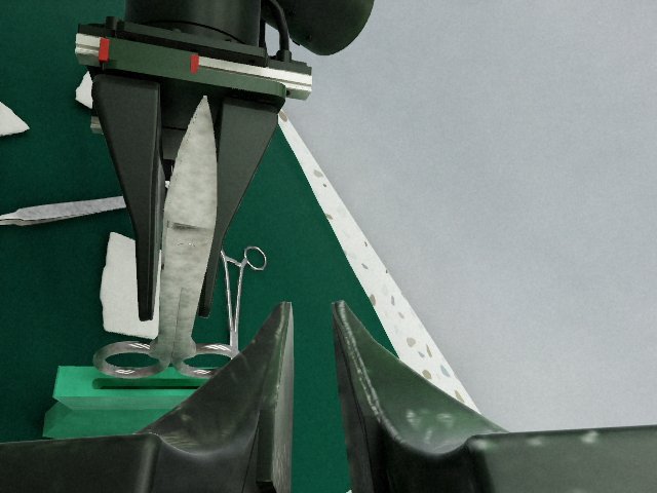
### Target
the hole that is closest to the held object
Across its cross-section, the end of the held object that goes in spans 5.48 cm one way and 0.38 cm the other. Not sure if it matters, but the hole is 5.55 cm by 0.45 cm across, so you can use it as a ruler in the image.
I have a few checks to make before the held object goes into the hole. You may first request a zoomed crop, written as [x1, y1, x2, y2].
[0, 70, 400, 470]
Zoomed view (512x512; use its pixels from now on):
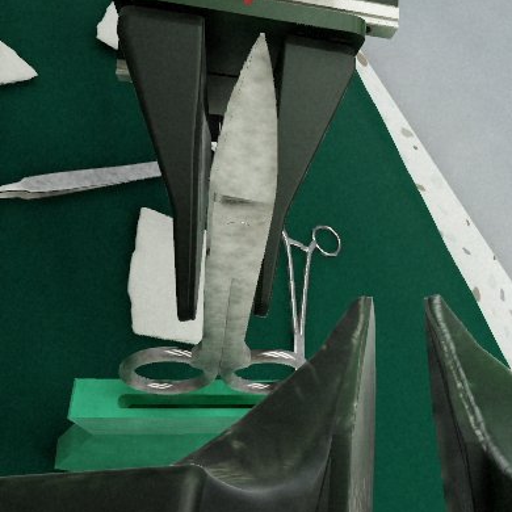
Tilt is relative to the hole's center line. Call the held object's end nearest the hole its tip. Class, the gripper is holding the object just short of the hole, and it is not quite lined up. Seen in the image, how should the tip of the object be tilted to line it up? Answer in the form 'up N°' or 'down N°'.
up 11°
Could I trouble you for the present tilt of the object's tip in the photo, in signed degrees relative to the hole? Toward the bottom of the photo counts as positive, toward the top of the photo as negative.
+11°
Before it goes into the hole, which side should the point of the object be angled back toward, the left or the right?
It should be angled back toward the right.
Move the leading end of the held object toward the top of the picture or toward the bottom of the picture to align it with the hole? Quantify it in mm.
down, 1.7 mm
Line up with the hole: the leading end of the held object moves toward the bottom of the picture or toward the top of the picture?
down
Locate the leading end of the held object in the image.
(216, 390)
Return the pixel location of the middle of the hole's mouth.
(208, 401)
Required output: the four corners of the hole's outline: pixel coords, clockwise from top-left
(118, 394), (294, 394), (293, 408), (116, 408)
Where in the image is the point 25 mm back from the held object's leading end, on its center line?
(220, 357)
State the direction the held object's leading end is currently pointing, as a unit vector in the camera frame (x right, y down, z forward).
[-0.30, 0.58, 0.76]
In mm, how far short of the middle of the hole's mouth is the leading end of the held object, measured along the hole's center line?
Hard to tell when looking along the axis: probably 3 to 26 mm. A side view would help.
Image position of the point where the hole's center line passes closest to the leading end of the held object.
(207, 395)
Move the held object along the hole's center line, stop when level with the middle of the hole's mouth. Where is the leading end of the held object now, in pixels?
(217, 396)
